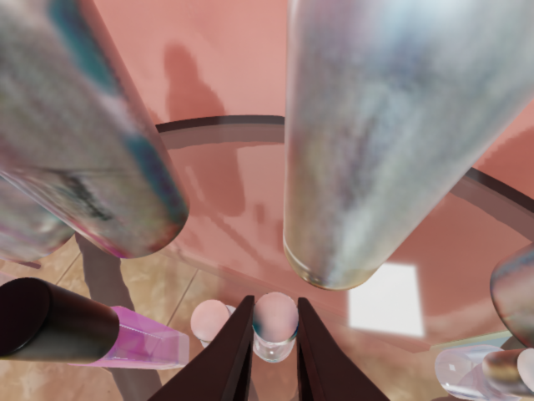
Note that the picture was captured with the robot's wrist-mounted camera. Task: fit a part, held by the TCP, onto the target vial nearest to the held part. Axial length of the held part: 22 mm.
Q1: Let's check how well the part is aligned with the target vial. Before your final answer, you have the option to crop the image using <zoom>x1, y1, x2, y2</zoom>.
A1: <zoom>230, 290, 330, 390</zoom>
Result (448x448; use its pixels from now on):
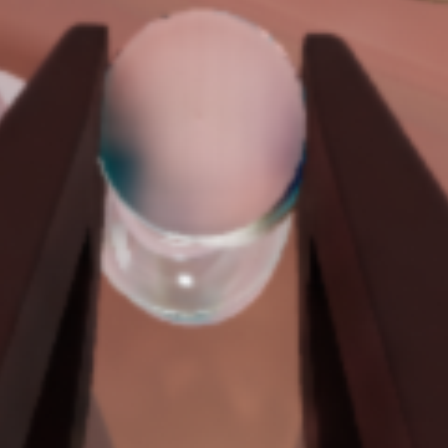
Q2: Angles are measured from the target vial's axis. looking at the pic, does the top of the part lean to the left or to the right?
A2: left
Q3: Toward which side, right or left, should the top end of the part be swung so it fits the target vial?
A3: right
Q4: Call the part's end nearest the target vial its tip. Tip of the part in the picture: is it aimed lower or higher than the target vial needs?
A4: higher
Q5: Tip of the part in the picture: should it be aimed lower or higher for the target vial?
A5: lower
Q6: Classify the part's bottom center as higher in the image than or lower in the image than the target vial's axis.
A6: Higher
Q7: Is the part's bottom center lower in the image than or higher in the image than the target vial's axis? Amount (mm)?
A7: 1.1 mm higher
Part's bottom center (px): (221, 146)
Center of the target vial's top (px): (181, 174)
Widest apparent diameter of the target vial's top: 137 px
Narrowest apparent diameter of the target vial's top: 124 px
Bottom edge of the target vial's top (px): (181, 245)
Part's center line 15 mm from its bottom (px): (207, 129)
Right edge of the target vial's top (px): (244, 174)
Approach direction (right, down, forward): [0.04, 0.51, 0.86]
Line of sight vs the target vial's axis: 7°
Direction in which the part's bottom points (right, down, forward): [0.11, 0.46, 0.88]
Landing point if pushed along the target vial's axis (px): (221, 162)
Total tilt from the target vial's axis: 5°
